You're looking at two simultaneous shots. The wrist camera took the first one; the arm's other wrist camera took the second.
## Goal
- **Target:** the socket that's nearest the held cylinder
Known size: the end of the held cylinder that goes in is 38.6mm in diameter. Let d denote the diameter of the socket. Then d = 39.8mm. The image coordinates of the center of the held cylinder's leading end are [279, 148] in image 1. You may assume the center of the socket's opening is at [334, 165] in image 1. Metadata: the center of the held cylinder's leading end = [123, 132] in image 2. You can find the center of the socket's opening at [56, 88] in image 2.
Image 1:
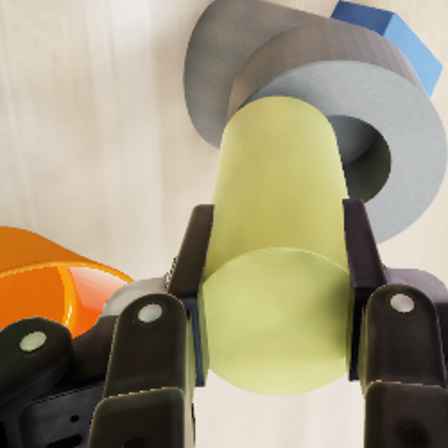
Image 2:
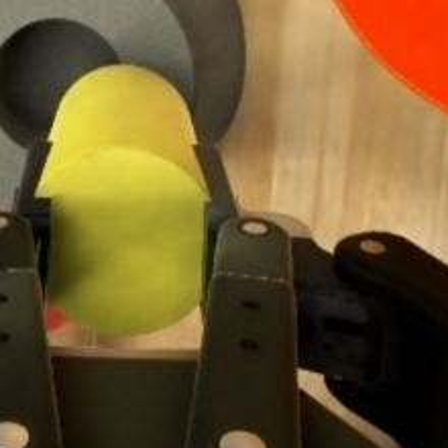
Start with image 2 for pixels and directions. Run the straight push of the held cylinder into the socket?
Not yet. Swing the held cylinder's tail end 3° toward the top of the picture, pivoting on its leading end. Shift the held cylinder 18.9 mm left and 11.1 mm toward the top of the picture. Then slide it straight in.

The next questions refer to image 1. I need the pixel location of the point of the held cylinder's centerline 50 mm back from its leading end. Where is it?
[279, 248]

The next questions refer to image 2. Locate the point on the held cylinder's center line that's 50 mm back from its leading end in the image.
[123, 196]

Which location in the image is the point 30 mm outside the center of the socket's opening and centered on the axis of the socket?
[47, 110]

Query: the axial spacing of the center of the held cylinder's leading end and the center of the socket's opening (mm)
5.5 mm

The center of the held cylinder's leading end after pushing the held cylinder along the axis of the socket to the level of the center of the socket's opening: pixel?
[123, 127]

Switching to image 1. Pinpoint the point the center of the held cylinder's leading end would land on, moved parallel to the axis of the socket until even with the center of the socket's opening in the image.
[279, 140]
